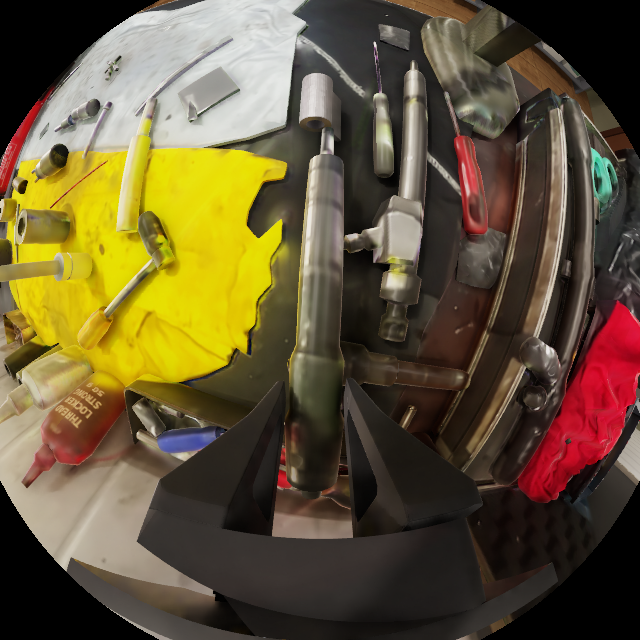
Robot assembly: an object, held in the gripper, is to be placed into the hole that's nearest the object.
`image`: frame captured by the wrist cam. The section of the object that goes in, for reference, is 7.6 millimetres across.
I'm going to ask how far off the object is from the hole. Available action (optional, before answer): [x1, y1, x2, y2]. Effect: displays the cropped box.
[270, 90, 370, 190]
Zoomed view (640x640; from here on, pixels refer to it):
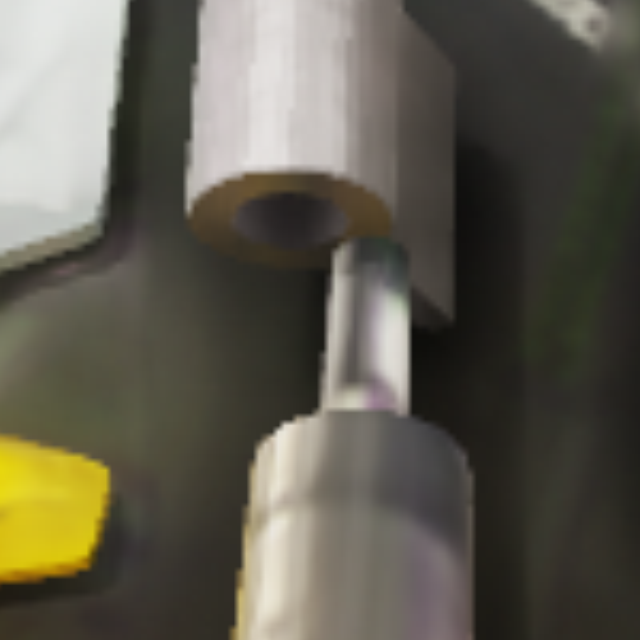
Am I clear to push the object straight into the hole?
Not yet. Tilt the object's back end 15 degrees to the far side, pivoting on its leading end. Shift the object 7.8 mm left and 4.0 mm to the near side. Then push it straight in.
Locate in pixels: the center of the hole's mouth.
[290, 220]
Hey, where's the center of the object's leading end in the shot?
[371, 256]
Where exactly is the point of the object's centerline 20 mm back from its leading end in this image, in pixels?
[365, 403]
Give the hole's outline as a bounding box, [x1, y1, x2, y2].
[232, 193, 347, 247]
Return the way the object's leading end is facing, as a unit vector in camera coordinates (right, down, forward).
[0.04, -1.00, 0.02]
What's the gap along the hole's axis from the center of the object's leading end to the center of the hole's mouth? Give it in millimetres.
1.6 mm
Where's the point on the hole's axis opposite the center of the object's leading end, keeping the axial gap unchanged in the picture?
[289, 233]
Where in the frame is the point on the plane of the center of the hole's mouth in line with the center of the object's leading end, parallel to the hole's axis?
[372, 244]
